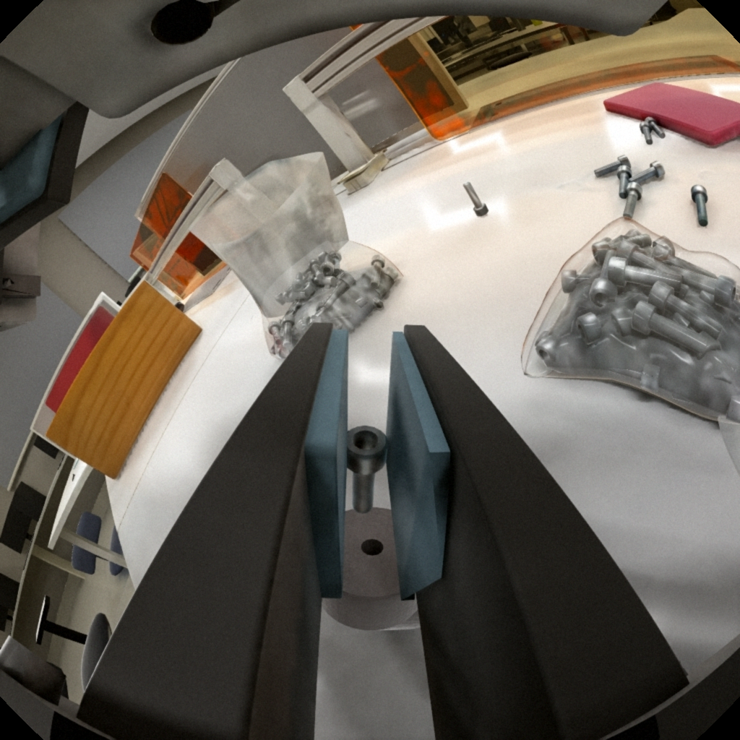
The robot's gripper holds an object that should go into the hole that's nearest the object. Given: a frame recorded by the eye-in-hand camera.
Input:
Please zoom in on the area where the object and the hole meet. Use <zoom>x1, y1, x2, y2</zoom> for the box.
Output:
<zoom>250, 380, 460, 590</zoom>
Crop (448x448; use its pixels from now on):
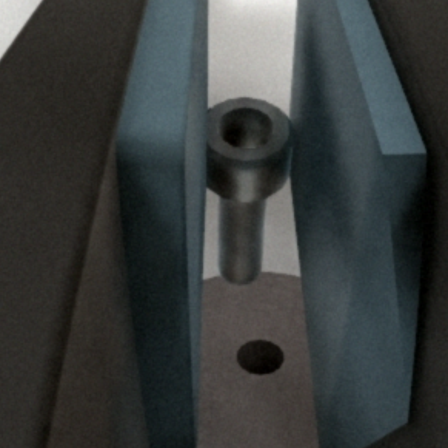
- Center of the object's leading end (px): (239, 268)
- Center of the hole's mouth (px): (260, 356)
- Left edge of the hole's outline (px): (236, 356)
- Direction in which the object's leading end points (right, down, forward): [-0.04, 0.82, 0.58]
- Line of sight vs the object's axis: 31.9°
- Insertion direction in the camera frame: [-0.03, 0.94, 0.35]
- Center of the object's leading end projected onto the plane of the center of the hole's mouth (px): (238, 342)
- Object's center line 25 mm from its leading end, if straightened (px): (242, 94)
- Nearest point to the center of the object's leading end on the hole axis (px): (263, 283)

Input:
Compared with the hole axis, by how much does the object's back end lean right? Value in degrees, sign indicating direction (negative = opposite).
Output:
1.2

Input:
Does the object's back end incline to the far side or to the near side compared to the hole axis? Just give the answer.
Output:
Near side

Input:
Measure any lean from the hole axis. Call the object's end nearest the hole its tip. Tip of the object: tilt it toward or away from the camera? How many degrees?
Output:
Toward, 15.0°

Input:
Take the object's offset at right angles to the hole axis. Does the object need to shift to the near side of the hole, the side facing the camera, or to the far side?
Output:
near

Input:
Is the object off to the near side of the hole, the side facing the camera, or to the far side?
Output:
far

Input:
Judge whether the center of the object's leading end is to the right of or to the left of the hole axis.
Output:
Left

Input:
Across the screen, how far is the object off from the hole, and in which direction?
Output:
3.0 mm to the left
